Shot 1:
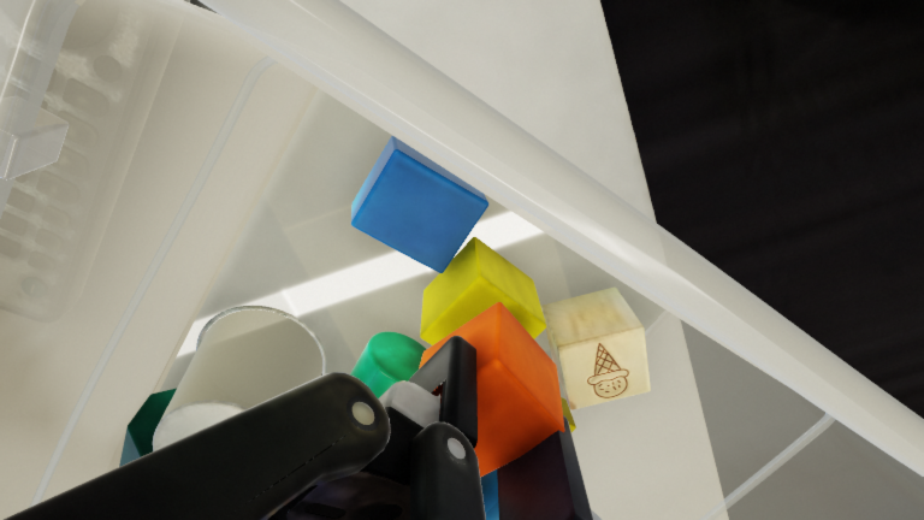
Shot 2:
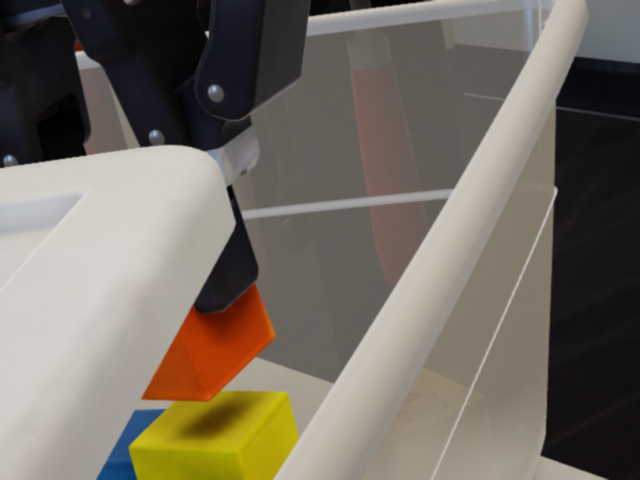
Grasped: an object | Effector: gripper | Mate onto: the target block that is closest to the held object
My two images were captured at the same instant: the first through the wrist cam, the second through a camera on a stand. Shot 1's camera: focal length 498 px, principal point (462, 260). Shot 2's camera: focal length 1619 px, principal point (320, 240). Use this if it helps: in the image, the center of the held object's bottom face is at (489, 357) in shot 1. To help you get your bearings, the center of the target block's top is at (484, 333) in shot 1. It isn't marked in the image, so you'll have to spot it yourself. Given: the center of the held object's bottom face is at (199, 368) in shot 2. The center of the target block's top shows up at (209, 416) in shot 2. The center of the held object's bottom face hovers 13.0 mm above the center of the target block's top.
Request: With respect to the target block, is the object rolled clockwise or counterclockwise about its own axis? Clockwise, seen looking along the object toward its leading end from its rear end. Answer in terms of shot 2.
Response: clockwise
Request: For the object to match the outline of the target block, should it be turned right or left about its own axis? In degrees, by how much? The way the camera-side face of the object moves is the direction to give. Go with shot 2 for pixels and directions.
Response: right, 9.5°
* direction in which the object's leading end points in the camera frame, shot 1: [0.07, -0.44, 0.89]
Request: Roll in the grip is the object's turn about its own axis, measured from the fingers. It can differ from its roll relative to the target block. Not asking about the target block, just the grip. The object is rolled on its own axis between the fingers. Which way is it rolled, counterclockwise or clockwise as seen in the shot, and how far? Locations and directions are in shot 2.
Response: Clockwise, 8.9°
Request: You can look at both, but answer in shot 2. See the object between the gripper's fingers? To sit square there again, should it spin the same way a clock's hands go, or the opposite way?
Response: It should spin the opposite way to a clock's hands, by 8.9°.
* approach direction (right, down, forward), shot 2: [0.19, 0.93, 0.33]
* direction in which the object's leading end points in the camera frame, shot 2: [0.31, 0.88, 0.36]
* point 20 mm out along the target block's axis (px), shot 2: (192, 342)
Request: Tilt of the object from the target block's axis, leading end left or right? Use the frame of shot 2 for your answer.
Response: right
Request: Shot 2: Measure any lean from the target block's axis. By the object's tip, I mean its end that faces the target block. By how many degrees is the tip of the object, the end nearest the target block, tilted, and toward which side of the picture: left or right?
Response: 7.5° to the right
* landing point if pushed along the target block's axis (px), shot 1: (485, 333)
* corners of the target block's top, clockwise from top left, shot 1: (479, 275), (549, 327), (489, 384), (419, 339)
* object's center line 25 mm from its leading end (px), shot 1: (487, 417)
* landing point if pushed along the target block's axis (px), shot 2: (210, 416)
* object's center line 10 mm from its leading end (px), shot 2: (185, 332)
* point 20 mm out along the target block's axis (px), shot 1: (491, 372)
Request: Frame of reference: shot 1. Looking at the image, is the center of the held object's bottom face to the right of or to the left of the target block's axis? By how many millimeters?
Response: 0 mm
